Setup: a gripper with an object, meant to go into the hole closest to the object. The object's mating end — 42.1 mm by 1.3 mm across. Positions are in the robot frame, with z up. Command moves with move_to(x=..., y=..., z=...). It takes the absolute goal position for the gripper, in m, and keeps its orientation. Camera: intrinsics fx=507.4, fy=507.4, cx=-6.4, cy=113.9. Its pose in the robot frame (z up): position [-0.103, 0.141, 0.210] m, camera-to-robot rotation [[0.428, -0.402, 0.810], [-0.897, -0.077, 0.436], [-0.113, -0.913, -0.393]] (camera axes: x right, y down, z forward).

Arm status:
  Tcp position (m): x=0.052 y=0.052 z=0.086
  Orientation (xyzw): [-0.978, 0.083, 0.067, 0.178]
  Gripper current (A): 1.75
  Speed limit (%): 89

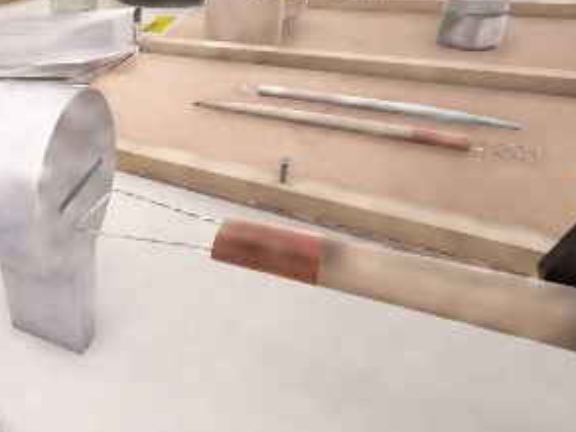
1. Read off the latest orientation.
[-0.978, 0.083, 0.067, 0.178]
